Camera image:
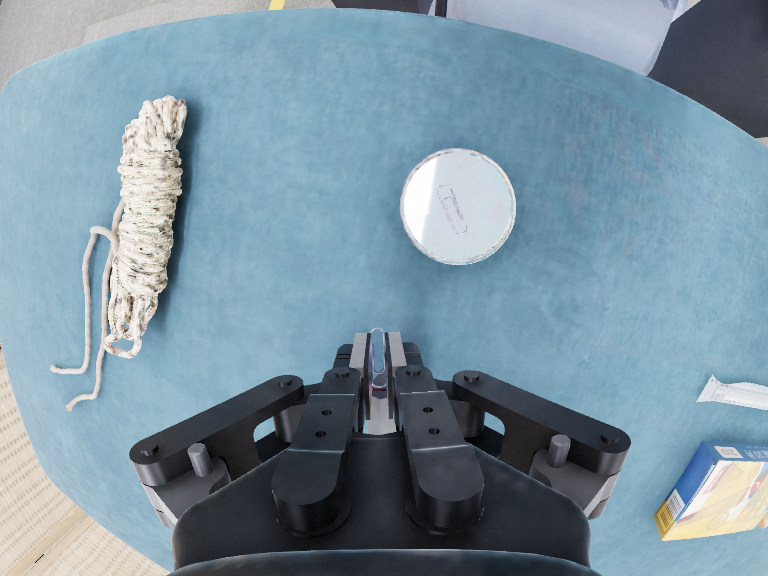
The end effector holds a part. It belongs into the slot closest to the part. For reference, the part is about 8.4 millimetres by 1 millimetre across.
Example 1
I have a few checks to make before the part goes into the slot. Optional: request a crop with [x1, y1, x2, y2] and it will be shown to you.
[330, 320, 430, 420]
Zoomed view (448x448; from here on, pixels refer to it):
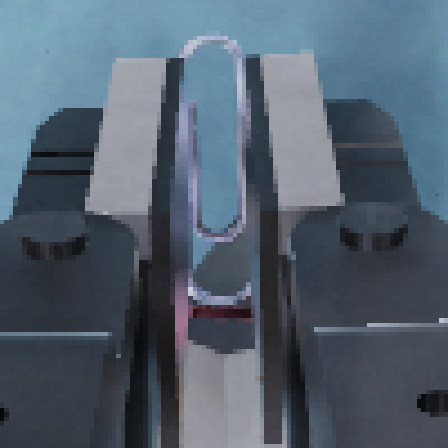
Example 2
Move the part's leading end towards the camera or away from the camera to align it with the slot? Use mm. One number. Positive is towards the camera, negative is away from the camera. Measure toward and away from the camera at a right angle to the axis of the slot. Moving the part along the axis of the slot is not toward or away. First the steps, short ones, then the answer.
Leading end at (223, 305), slot at (239, 313)
Gap along the axis ≈ 1.2 mm
Pushed straight in, it lands at (223, 315)
Its miss has a component of 1.2 px towards the camera
Scale that way ≈ 4.72 px/mm
Offset = 1.2 / 4.72 = 0.3 mm
So: -0.3
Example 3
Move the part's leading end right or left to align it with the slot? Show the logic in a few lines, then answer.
Leading end at (223, 305), slot at (239, 313)
Gap along the axis ≈ 1.2 mm
Pushed straight in, it lands at (223, 315)
Its miss has a component of 16.1 px left
Scale that way ≈ 9.72 px/mm
Offset = 16.1 / 9.72 = 1.7 mm
So: right
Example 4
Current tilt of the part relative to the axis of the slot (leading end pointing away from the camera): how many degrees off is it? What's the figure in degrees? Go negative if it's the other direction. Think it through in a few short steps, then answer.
If it were straight, the part would be seen about 61° from end-on
It's seen about 69° from end-on
Its tail end leans 69 - 61 = 8° away from the camera, so its leading end points towards the camera
So: -8
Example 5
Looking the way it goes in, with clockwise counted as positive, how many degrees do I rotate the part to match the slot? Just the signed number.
+26
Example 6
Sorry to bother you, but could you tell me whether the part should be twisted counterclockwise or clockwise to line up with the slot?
Clockwise
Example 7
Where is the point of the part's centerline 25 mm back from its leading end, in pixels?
(214, 69)
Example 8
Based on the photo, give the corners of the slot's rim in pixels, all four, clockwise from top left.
(195, 305), (288, 310), (285, 321), (190, 316)
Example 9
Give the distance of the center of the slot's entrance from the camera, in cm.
17.0 cm
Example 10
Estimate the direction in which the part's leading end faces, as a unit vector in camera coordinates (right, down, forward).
[0.03, 1.00, 0.09]
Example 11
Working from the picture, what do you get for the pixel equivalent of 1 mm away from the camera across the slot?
4.7
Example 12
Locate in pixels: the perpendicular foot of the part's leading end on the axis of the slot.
(239, 303)
